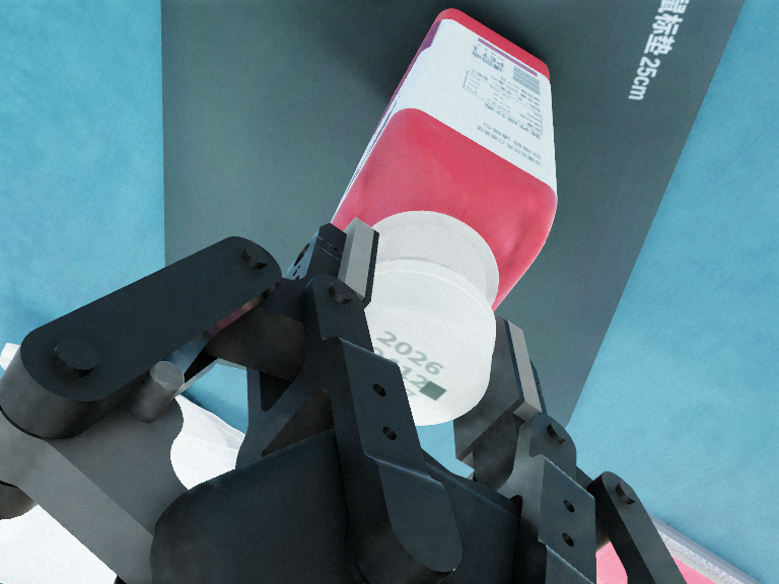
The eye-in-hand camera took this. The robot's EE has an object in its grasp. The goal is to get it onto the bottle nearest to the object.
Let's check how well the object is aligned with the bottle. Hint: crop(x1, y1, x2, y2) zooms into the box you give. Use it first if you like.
crop(280, 170, 540, 430)
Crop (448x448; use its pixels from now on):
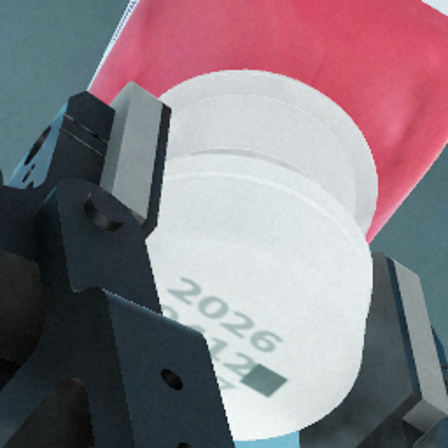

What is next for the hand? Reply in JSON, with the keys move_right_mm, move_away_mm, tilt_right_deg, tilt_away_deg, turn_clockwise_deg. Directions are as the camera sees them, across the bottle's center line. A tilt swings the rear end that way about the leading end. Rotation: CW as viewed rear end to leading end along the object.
{"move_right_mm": -0.3, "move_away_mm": -0.1, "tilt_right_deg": 0, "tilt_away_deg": -7, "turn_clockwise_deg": 0}
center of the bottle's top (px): (233,248)
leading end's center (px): (232,263)
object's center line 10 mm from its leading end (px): (221,312)
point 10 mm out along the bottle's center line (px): (224,289)
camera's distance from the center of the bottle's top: 18.8 cm
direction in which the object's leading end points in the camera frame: [0.18, -0.64, 0.75]
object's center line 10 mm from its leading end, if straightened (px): (222,306)
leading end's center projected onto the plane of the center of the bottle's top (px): (235,249)
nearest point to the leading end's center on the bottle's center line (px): (230,262)
